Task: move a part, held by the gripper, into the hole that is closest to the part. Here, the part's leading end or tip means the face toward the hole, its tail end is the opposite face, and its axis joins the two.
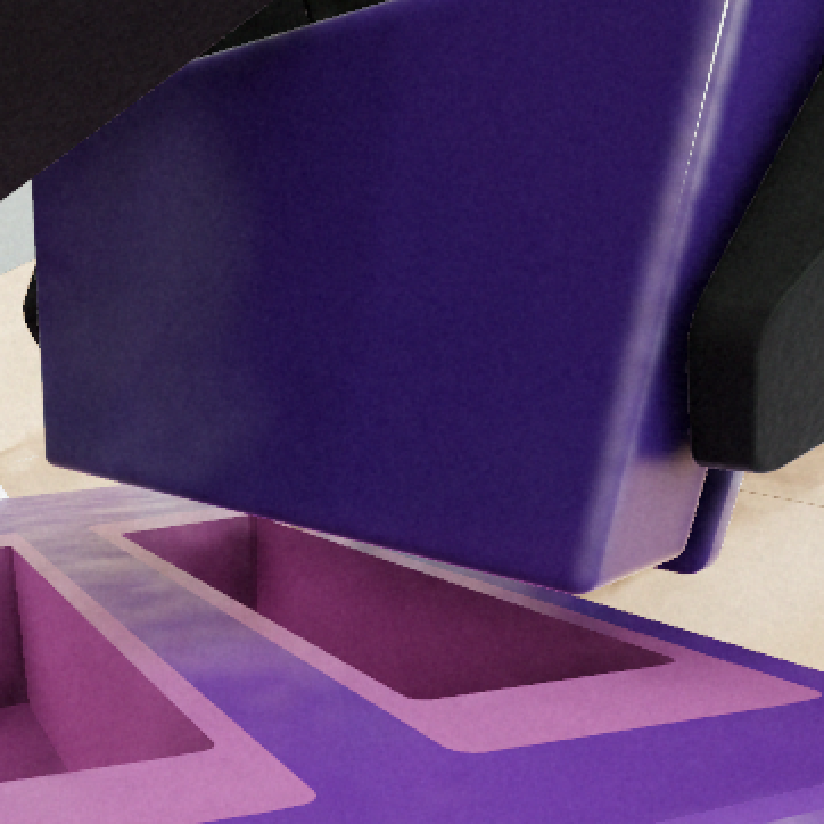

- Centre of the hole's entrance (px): x=308, y=576
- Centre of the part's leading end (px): x=298, y=511
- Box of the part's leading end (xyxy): [39, 456, 718, 624]
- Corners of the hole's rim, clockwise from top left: x=115, y=532, x=253, y=514, x=682, y=661, x=426, y=709
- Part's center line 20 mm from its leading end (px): x=319, y=240
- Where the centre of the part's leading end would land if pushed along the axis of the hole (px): x=296, y=584
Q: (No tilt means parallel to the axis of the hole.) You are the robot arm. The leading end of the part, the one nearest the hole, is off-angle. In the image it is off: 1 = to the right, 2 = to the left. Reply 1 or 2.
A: 2
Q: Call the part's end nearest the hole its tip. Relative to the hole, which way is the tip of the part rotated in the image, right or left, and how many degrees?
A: Left, 3 degrees
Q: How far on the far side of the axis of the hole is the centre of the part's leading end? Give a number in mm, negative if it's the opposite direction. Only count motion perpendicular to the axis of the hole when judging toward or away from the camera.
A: -3
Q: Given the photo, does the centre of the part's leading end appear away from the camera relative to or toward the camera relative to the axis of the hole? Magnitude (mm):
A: 3 mm toward
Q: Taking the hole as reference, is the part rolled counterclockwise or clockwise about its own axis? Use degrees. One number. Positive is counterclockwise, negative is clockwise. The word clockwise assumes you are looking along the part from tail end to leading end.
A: 20
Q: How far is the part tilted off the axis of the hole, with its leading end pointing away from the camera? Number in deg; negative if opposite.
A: 3
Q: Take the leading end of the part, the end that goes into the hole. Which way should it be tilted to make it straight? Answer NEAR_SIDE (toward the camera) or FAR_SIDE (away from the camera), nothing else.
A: NEAR_SIDE
